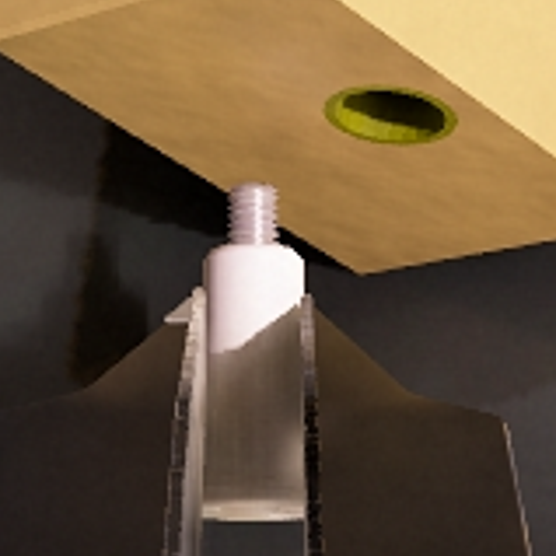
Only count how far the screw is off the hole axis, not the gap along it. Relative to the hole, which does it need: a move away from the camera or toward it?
toward
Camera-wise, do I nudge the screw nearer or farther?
nearer
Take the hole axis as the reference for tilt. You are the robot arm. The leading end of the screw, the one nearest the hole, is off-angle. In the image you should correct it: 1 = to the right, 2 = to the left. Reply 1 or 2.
1
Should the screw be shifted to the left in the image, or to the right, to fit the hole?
It should be shifted to the right.
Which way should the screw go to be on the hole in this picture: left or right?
right
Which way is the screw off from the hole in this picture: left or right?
left
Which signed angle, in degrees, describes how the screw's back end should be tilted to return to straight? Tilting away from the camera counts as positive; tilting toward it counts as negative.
-10.5°
